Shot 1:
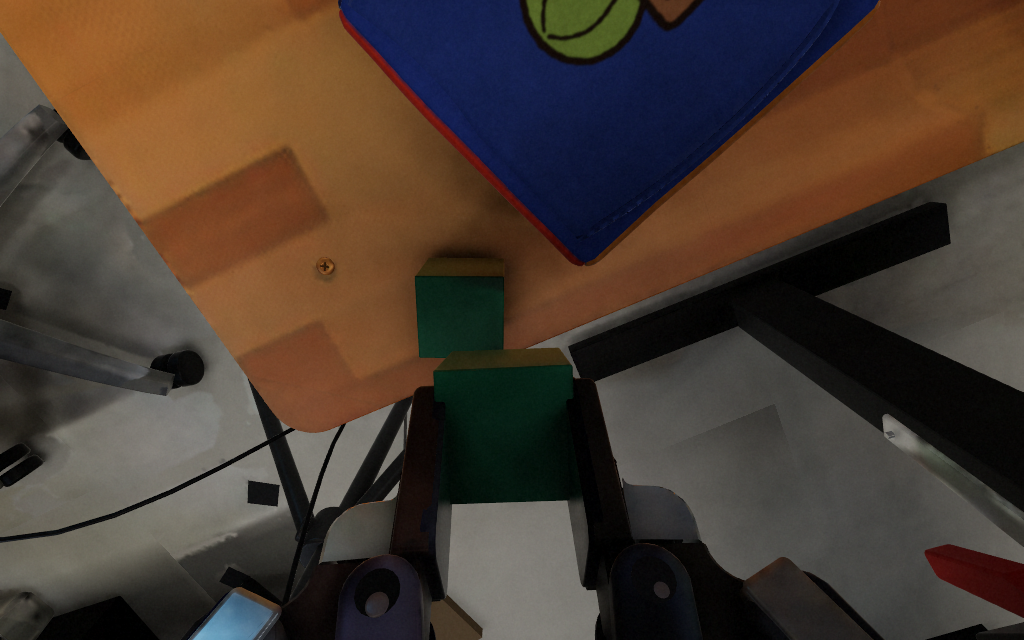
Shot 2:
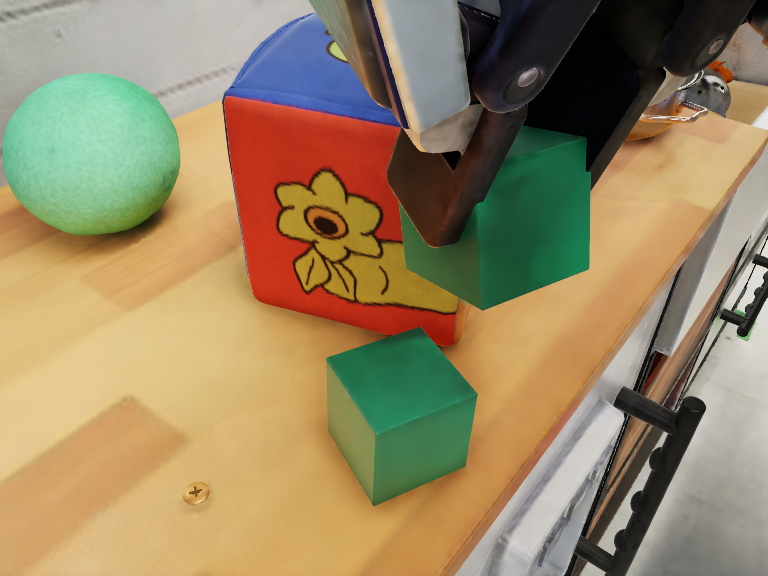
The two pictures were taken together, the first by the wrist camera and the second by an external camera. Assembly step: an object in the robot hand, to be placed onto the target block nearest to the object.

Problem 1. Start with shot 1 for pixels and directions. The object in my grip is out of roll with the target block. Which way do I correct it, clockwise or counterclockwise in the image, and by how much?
Clockwise, by 3°.
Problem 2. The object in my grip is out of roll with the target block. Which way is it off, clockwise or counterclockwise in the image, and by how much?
Counterclockwise, by 3°.
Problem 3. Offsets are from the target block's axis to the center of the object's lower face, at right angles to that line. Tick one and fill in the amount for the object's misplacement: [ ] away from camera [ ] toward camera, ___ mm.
Away from camera, 9.3 mm
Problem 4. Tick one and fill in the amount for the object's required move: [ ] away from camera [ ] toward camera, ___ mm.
Toward camera, 9.3 mm
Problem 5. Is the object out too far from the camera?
Yes
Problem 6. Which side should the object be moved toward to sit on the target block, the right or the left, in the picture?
left
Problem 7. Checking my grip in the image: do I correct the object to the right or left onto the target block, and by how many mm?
Left, 17.0 mm
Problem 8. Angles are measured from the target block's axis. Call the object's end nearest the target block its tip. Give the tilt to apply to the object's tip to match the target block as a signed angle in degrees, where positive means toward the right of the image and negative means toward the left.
-3°
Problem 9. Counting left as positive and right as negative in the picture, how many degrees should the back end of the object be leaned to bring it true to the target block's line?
-3°
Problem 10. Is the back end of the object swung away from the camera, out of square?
No
